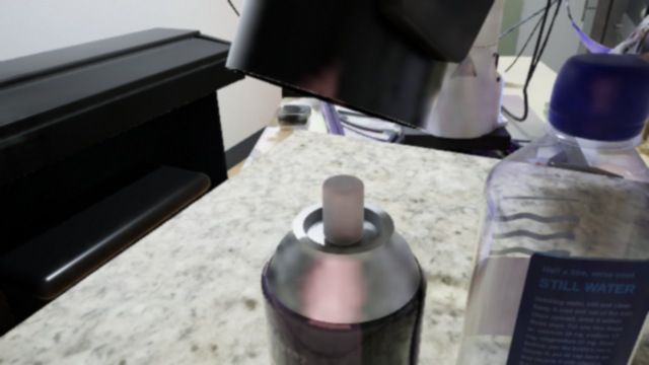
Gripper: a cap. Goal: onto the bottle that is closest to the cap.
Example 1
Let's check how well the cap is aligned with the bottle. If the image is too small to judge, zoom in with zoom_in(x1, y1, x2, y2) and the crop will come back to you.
zoom_in(180, 0, 480, 300)
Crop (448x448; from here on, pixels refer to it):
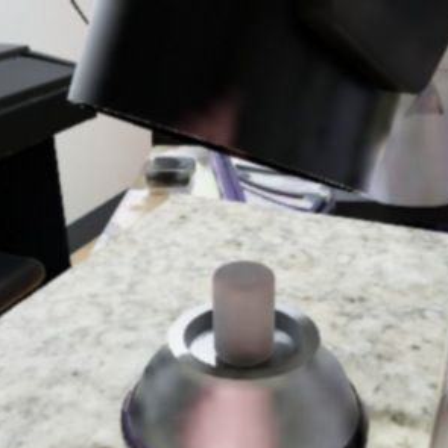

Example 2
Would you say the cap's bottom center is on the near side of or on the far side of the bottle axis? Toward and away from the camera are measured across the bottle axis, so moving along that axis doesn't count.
Near side

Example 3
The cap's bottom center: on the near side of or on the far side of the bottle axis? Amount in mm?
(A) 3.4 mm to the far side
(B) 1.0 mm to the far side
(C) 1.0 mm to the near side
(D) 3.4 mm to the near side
D

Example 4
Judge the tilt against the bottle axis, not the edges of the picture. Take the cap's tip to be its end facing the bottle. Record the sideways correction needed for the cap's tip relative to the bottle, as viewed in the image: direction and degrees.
Right, 19°

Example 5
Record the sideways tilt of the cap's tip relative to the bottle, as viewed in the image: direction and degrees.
Left, 19°

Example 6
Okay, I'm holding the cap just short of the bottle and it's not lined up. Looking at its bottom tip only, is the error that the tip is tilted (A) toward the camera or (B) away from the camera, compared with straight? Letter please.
A

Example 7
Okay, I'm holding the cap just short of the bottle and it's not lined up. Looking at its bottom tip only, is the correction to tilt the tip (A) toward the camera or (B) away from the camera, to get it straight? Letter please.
B

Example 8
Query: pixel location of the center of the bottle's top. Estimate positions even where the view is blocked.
[243, 272]

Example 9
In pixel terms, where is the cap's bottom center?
[218, 150]

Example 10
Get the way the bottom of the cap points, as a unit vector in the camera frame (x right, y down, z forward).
[-0.31, 0.94, 0.15]

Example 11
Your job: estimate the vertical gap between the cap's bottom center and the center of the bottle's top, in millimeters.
24.9 mm

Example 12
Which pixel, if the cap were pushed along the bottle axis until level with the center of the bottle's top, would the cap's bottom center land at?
[221, 280]

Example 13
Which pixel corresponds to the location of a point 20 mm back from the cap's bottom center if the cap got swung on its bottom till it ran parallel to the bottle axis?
[216, 24]
